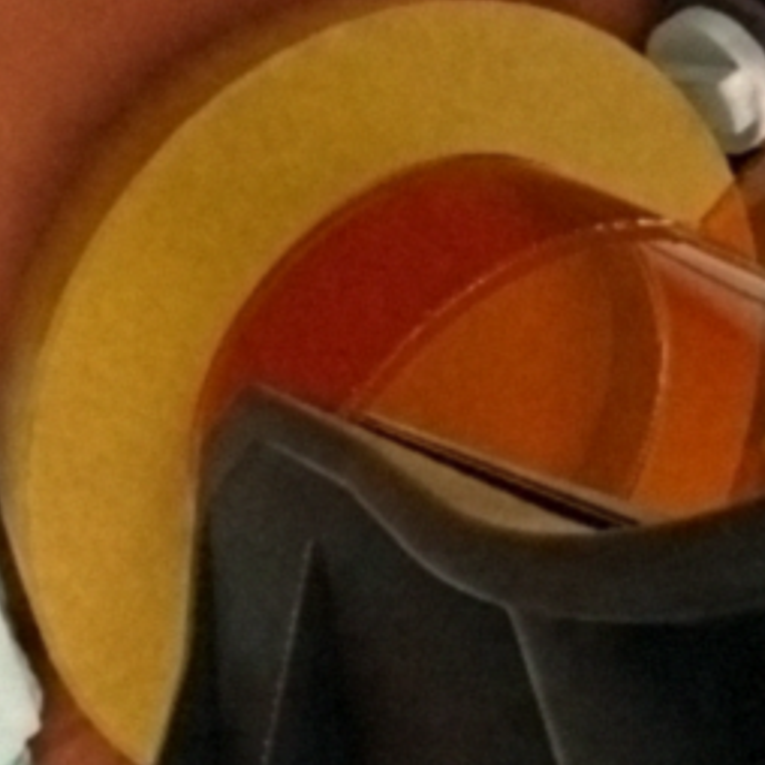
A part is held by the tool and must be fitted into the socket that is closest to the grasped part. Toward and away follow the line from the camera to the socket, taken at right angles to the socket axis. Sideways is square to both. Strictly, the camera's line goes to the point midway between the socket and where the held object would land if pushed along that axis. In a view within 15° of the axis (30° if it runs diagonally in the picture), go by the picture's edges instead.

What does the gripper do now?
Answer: Swing the part's back end 5° toward the top of the picture, pivoting on its leading end. Move the part 8 mm away from the viewer. Then slide it straight in.

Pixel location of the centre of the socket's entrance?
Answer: x=456, y=417

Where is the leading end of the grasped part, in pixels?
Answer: x=451, y=418

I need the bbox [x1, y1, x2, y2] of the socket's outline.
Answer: [195, 153, 663, 677]

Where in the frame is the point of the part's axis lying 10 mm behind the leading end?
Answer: x=484, y=450

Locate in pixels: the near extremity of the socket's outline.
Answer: x=266, y=271

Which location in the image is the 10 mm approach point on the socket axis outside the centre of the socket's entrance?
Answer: x=488, y=442

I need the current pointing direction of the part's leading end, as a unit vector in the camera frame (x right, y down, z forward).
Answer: [-0.45, -0.21, 0.87]

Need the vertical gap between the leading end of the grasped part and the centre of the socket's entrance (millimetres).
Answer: 9 mm

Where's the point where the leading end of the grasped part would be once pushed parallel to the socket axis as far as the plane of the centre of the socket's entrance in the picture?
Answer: x=423, y=396

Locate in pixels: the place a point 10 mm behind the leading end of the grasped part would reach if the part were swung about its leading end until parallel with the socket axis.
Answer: x=486, y=445

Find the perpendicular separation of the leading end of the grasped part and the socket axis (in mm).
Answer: 8 mm
